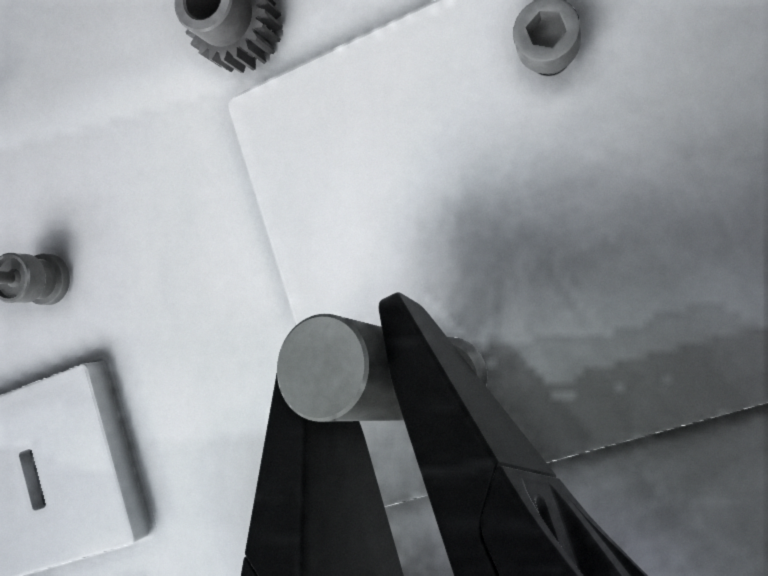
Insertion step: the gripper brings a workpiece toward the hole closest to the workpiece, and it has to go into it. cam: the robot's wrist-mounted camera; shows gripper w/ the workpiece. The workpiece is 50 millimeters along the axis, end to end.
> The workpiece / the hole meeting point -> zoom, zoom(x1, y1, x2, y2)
zoom(310, 230, 600, 520)
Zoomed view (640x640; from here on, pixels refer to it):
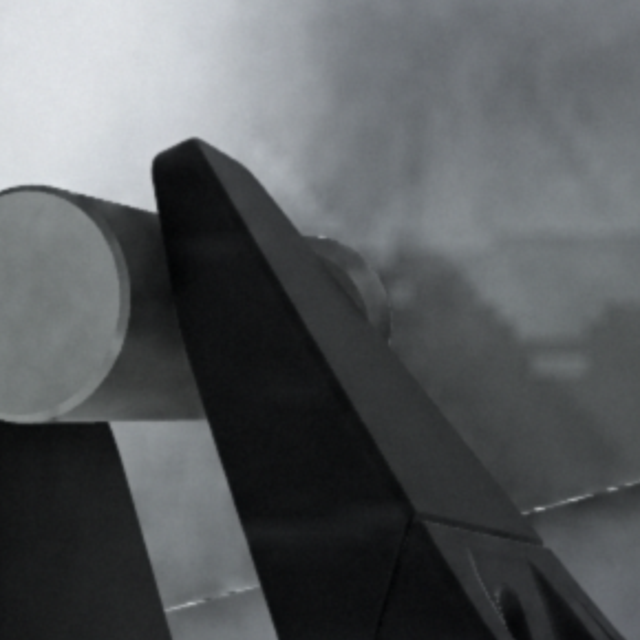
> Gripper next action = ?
Swing the workpiece's rear end 10° to the right and 8° toward the bottom of the picture, pivoting on its leading end. Shift the workpiece 0.6 mm toward the top of the picture. Then guide it straight in.
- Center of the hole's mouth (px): (307, 320)
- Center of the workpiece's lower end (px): (291, 333)
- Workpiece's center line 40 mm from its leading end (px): (89, 309)
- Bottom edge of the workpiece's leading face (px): (287, 418)
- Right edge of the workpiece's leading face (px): (371, 335)
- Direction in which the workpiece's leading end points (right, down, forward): [0.44, 0.16, 0.88]
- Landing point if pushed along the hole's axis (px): (306, 326)
